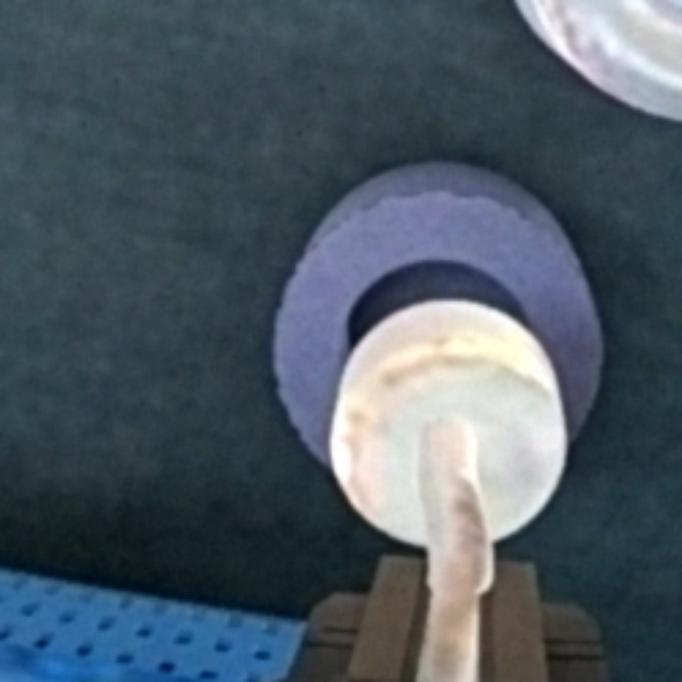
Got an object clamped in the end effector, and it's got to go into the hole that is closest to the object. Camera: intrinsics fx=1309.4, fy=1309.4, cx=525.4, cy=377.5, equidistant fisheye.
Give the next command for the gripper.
Tilt the object's tail end 7° closer to the camera, pivoting on its leading end. Move the object 2 mm left and 3 mm farther from the camera. Then push it straight in.
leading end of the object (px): (449, 398)
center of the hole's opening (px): (436, 355)
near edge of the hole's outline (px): (440, 259)
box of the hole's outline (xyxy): [339, 259, 534, 447]
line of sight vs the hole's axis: 16°
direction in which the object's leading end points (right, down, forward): [-0.05, -0.41, 0.91]
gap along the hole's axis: 32 mm
